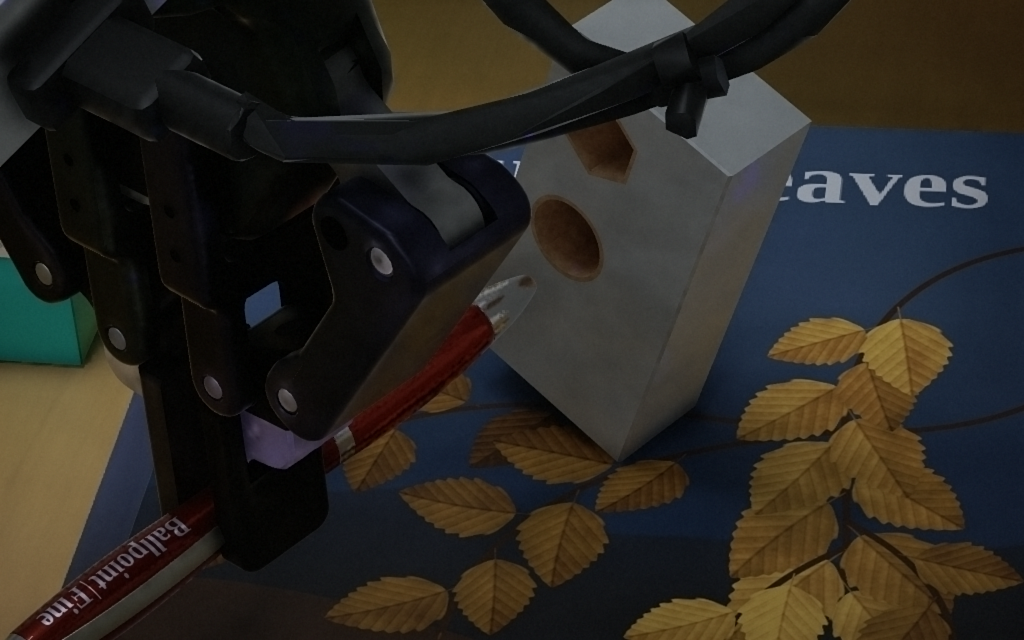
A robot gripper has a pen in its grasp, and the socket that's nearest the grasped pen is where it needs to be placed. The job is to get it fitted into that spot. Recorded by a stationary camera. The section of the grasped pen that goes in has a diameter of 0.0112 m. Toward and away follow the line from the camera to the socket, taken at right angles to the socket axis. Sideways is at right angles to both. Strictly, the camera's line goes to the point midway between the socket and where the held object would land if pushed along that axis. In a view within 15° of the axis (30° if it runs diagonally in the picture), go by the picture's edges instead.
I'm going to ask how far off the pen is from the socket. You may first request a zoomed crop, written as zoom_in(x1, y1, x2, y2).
zoom_in(390, 160, 660, 430)
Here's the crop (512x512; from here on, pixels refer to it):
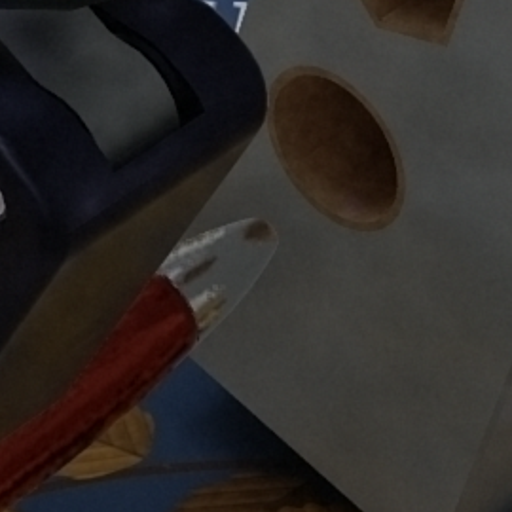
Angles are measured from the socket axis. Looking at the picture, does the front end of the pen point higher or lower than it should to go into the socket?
higher
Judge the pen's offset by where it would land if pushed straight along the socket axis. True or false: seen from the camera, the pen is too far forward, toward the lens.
False
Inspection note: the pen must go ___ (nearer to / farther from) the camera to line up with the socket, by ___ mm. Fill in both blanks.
Nearer to, 4 mm
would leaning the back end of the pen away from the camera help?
no
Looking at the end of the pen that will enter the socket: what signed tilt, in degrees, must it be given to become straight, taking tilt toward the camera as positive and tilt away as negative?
-4°
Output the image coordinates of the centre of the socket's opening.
(335, 148)
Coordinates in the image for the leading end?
(266, 231)
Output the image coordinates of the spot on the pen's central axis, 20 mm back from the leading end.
(128, 335)
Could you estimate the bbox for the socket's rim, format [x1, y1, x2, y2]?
[273, 74, 397, 222]
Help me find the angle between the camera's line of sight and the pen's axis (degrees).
59 degrees
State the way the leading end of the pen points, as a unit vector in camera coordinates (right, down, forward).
[0.69, -0.52, 0.50]
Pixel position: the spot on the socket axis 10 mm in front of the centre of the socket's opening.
(269, 193)
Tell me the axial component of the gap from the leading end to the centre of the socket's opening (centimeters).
1.0 cm
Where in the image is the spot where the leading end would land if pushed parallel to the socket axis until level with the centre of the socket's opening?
(334, 184)
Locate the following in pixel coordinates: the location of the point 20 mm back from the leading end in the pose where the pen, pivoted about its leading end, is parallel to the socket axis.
(131, 324)
